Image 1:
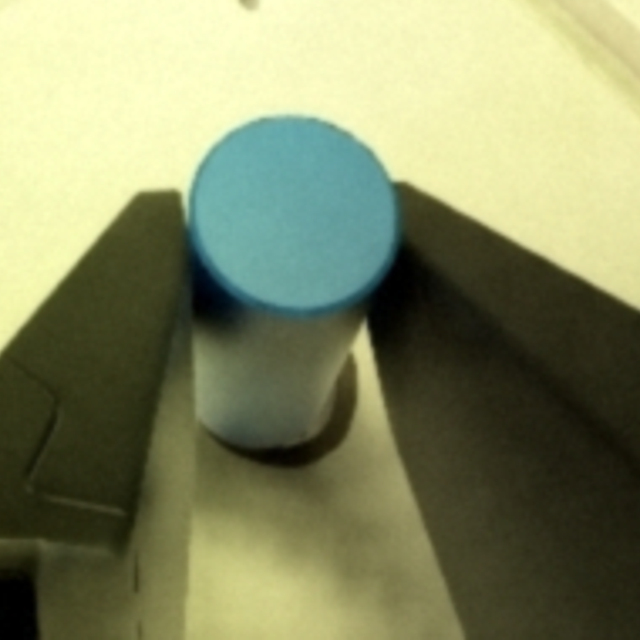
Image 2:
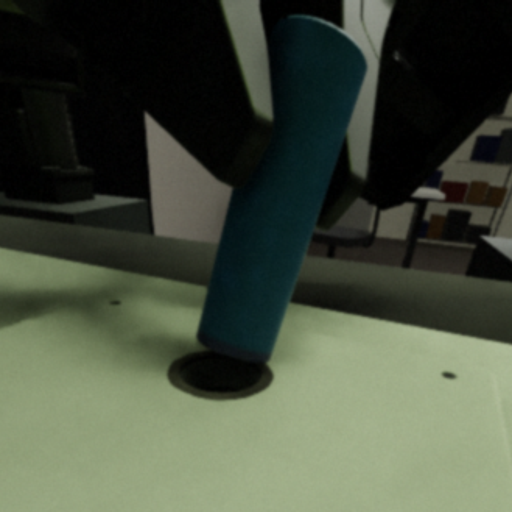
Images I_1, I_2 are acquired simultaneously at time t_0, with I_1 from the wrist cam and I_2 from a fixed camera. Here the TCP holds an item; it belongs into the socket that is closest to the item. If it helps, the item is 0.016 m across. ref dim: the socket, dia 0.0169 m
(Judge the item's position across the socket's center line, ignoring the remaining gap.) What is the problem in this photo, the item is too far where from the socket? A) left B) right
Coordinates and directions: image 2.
B

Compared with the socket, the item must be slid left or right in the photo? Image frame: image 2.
Left

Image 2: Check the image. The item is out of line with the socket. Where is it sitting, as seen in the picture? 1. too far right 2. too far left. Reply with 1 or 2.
1

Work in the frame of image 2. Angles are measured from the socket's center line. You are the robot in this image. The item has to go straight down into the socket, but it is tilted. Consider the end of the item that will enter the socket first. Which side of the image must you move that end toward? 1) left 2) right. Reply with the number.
2

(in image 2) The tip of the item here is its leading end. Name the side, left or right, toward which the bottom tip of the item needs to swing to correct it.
right

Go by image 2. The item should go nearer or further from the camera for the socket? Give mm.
Nearer, 3.1 mm.

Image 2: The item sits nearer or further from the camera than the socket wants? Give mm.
Further, 3.1 mm.

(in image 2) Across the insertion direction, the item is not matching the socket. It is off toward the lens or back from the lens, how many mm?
Back from the lens, 3.1 mm.

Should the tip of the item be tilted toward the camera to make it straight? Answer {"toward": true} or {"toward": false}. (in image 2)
{"toward": false}
